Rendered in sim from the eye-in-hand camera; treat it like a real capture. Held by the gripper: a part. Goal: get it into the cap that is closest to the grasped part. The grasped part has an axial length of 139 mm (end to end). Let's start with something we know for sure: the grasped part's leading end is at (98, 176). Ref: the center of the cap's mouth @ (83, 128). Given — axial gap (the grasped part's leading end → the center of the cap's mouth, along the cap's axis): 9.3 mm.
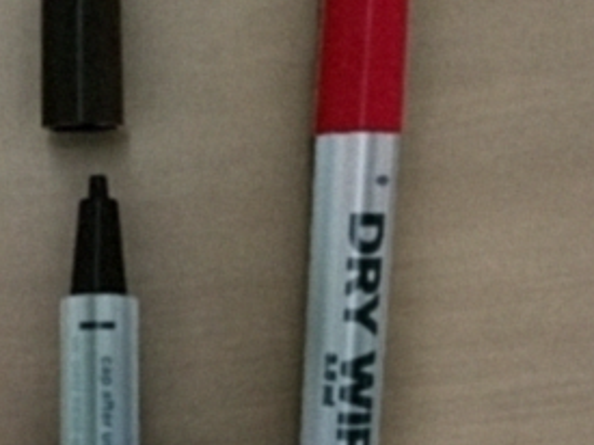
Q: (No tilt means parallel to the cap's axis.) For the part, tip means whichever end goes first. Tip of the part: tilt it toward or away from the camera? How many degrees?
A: Toward, 13°
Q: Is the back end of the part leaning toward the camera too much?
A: Yes
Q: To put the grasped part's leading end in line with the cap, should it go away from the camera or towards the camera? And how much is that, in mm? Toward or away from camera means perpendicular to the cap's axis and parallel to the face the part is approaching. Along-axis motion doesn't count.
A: Unclear from this view: probably between 13 mm towards and 3 mm away. A closer look or another angle would help.
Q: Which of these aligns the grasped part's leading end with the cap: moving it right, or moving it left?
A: Left
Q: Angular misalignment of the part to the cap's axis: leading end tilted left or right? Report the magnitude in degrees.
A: 0°
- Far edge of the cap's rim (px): (83, 132)
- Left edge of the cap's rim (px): (46, 128)
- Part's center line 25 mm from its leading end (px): (98, 299)
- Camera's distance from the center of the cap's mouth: 16.0 cm
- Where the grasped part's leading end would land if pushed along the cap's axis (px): (97, 128)
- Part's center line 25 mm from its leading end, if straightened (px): (99, 299)
